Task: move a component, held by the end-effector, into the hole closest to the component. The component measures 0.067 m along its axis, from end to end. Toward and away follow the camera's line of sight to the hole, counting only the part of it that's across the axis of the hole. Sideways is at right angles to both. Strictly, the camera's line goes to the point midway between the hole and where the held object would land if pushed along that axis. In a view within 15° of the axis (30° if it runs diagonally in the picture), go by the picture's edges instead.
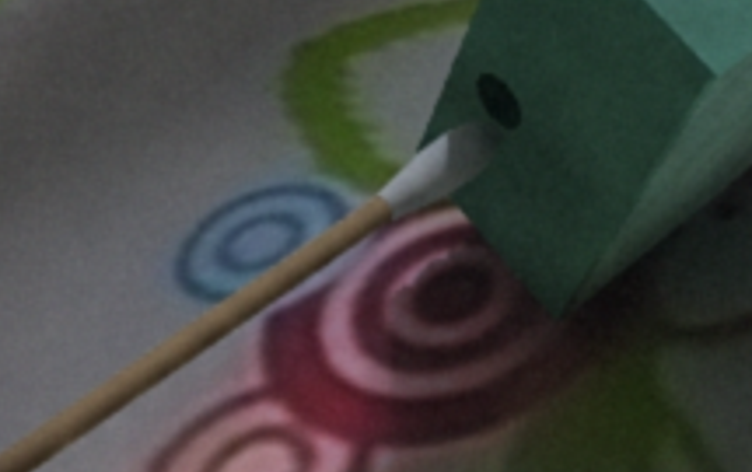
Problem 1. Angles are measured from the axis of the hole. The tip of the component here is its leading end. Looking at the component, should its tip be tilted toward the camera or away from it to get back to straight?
toward
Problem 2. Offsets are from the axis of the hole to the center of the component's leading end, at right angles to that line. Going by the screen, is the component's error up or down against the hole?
The error is down on the screen.
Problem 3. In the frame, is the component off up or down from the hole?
down
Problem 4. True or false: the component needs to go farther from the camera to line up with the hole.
False
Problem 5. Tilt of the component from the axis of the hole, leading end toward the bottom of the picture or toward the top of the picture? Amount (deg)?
0°
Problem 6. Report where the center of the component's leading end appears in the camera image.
(496, 129)
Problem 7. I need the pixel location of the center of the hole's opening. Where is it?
(498, 101)
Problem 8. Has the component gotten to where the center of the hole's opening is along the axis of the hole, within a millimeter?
Yes
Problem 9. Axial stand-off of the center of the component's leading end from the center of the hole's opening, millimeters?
0.7 mm
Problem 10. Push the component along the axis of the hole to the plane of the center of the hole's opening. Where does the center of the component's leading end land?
(503, 125)
